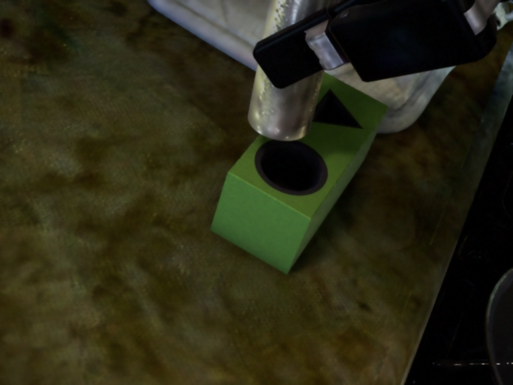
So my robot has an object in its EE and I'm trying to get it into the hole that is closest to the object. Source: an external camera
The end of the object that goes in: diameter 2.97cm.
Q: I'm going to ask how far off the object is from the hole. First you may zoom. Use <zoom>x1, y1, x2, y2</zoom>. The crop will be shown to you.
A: <zoom>110, 0, 390, 280</zoom>
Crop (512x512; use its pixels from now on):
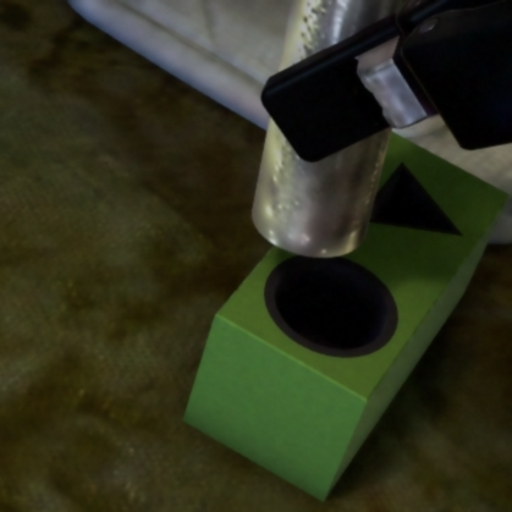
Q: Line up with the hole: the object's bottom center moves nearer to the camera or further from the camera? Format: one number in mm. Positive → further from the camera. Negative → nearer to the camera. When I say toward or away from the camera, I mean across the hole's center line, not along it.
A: -1.3
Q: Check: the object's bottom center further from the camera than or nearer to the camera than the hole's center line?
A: Further
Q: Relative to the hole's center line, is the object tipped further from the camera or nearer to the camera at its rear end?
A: Further
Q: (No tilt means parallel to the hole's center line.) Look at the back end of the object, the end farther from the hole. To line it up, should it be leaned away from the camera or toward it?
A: Toward it
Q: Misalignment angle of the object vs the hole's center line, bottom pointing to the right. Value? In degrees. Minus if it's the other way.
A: +6
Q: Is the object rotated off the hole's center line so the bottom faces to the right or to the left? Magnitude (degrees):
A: Right, 6°
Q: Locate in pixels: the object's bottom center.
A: [308, 224]
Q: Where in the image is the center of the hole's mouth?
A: [331, 304]
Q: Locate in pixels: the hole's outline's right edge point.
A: [386, 324]
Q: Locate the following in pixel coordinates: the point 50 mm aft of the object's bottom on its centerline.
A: [345, 52]
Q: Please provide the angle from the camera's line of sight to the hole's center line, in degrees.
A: 45°
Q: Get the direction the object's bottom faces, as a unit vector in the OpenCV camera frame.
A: [-0.16, 0.76, 0.63]
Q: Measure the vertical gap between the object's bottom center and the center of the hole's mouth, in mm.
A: 23.0 mm
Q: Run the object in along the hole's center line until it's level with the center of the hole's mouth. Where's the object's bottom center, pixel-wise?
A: [287, 284]
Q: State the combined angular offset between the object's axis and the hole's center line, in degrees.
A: 10°
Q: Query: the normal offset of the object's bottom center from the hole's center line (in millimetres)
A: 12.8 mm
